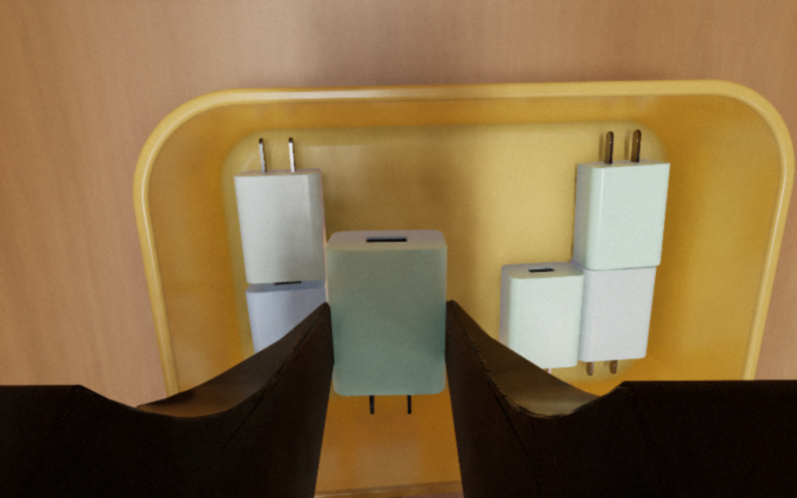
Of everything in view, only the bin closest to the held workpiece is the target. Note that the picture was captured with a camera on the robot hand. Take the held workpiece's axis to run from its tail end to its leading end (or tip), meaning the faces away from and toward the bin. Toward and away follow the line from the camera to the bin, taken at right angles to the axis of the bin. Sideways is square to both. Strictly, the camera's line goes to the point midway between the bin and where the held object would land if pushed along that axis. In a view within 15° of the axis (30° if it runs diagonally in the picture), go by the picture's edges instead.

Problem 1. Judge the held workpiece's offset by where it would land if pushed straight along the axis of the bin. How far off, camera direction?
23 mm too close to the camera.
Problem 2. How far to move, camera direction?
23 mm away from the camera.
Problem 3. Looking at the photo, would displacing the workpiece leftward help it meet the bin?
No
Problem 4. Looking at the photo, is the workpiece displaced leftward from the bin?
Yes
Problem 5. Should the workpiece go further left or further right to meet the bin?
right
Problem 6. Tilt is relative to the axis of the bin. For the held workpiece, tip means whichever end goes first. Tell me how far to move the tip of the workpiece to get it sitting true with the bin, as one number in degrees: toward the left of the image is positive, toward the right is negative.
5°
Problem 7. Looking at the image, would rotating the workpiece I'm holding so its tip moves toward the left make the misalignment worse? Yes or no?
No
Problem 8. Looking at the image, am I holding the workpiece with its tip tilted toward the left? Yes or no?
No
